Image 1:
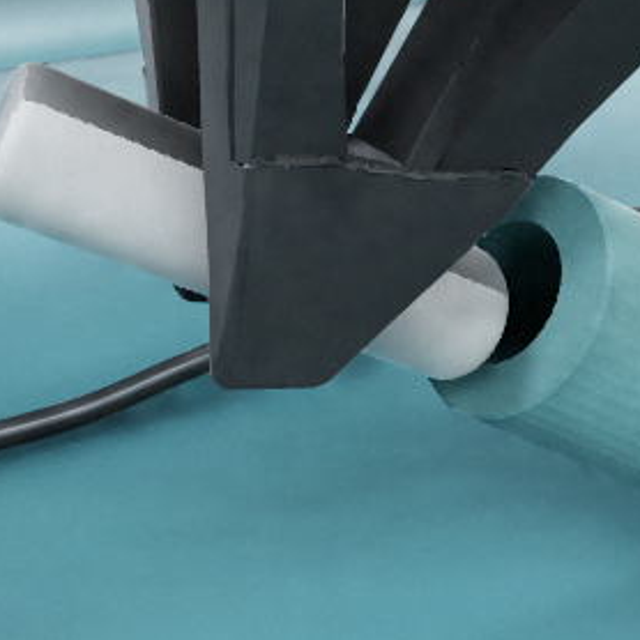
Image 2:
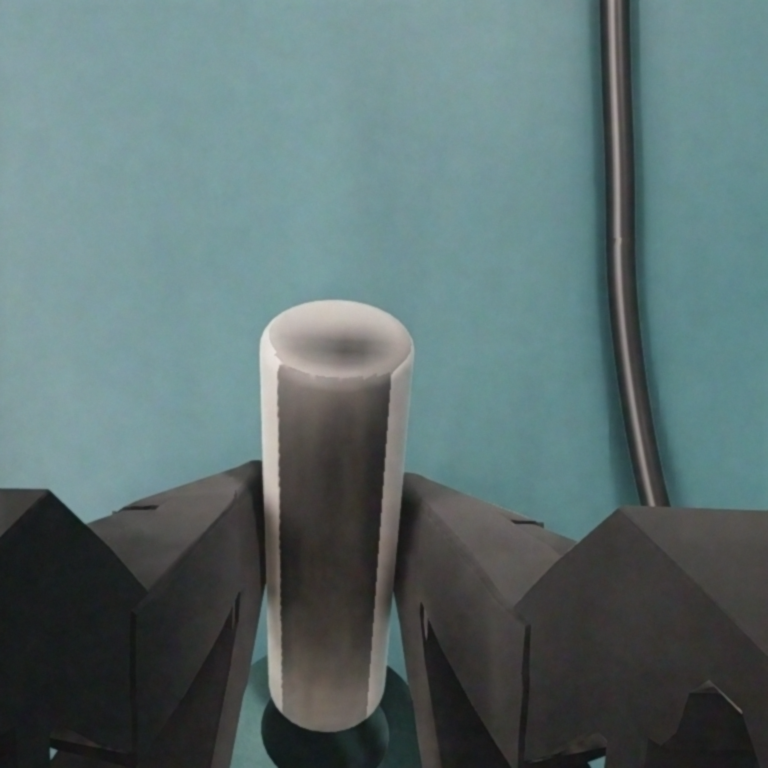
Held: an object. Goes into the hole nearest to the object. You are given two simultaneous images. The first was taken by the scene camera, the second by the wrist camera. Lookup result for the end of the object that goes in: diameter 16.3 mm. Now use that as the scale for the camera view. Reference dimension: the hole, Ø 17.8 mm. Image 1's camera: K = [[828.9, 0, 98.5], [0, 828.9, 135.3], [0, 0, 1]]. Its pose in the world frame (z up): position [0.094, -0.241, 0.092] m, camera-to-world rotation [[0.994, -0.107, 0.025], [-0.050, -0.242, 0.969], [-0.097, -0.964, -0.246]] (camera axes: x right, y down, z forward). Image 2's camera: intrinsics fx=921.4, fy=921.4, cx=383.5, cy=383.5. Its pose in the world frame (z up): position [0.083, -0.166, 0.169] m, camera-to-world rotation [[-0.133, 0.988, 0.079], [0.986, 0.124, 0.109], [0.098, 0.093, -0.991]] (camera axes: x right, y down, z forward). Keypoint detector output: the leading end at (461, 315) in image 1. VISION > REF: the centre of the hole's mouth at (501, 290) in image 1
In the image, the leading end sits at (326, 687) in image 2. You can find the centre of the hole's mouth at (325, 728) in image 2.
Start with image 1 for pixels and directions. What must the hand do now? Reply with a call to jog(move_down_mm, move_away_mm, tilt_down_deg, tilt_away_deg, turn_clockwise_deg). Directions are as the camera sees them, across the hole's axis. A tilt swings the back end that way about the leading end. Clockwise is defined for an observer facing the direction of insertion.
jog(-4.5, -0.6, -2, 6, 0)
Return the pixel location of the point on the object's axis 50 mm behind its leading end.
(72, 160)
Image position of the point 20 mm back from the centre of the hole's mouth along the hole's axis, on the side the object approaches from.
(353, 224)
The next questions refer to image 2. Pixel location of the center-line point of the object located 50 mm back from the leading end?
(339, 400)
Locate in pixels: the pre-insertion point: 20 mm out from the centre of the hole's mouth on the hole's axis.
(345, 635)
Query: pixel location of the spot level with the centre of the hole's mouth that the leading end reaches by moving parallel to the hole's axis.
(324, 700)
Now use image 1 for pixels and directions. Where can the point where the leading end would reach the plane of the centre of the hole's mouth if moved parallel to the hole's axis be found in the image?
(482, 324)
